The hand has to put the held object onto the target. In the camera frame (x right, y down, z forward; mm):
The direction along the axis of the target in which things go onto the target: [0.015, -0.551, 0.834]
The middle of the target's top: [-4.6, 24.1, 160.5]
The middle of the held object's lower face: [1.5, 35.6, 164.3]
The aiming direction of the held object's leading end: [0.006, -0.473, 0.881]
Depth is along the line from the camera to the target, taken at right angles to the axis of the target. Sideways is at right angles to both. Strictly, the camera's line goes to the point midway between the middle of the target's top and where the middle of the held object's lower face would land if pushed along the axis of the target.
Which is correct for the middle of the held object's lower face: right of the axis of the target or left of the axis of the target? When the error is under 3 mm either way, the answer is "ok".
Right

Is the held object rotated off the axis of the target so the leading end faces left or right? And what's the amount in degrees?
0°

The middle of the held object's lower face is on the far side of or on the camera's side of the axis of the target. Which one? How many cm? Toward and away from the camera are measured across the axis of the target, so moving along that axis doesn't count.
1.15 cm to the far side

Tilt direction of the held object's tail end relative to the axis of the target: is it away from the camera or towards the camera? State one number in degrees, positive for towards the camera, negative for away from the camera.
5
